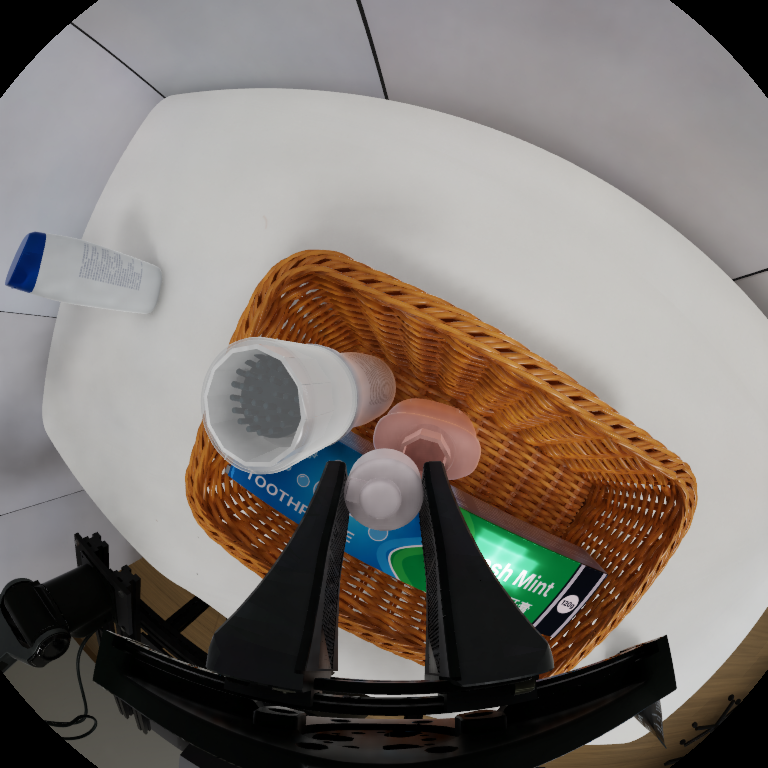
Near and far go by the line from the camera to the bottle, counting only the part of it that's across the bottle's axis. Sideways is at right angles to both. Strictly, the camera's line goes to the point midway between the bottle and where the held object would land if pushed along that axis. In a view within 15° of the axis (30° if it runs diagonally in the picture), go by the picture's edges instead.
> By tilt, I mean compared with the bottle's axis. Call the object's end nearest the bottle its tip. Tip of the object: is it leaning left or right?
Left.
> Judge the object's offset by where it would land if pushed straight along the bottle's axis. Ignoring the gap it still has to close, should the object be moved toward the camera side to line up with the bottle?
Yes
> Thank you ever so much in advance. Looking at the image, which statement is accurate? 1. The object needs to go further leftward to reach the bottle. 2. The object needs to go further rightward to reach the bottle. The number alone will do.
2
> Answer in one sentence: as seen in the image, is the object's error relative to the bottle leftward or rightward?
Its error is leftward.
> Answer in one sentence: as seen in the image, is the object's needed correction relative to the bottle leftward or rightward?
Its needed correction is rightward.
